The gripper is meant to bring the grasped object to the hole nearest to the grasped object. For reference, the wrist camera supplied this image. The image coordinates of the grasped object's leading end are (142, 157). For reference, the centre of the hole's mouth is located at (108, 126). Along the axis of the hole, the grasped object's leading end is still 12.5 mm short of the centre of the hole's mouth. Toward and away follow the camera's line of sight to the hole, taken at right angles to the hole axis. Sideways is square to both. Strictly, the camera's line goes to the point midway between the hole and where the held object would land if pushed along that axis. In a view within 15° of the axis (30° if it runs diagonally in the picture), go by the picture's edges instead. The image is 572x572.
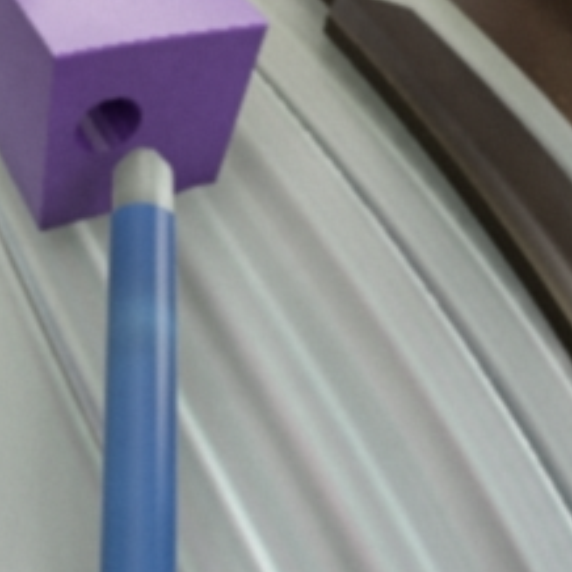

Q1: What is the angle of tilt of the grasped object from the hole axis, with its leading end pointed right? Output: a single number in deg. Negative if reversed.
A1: 26.1
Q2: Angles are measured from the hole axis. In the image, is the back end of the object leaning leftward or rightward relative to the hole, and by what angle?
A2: Leftward, 26.1°
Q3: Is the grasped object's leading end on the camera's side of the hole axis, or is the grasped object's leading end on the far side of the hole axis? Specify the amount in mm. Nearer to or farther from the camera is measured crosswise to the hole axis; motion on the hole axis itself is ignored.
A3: 3.9 mm to the camera's side
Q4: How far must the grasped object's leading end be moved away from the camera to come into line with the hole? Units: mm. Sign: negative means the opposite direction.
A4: 3.9
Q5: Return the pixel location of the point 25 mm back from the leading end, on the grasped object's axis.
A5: (142, 298)
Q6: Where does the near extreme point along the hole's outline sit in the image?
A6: (94, 105)
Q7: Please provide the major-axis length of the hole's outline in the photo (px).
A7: 74
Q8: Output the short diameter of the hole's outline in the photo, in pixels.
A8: 46
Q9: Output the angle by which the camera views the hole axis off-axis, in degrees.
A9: 50.3
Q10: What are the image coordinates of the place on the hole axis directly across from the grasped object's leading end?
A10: (140, 175)
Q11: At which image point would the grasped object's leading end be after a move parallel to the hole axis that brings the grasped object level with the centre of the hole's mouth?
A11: (109, 108)
